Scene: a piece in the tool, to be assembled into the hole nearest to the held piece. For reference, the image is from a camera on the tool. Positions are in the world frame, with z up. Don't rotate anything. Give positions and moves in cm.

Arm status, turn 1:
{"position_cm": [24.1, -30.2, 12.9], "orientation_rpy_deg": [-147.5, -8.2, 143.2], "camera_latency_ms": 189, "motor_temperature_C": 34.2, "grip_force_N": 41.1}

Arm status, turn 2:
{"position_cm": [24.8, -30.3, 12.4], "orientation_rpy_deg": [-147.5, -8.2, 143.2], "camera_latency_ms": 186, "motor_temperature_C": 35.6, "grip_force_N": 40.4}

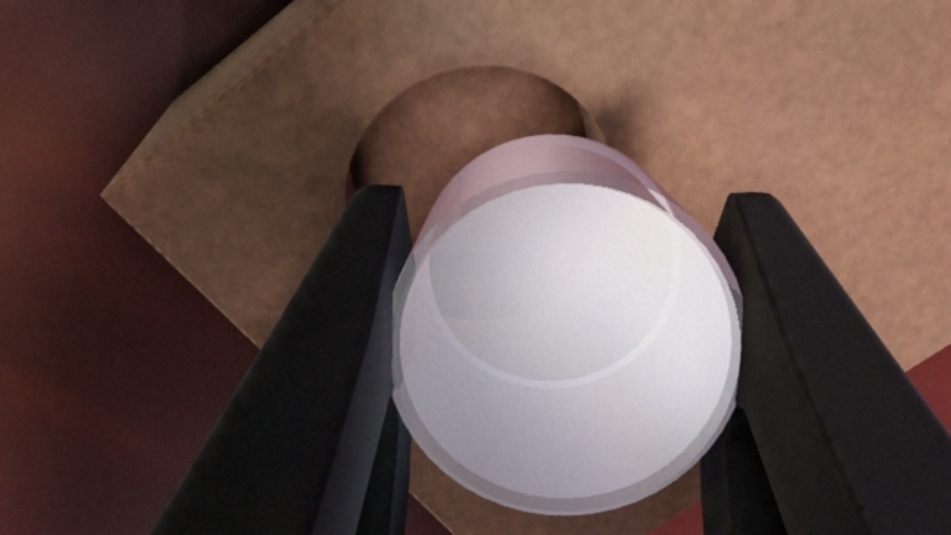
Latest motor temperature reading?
35.6 C
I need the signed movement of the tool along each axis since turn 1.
[0.7, -0.1, -0.5]
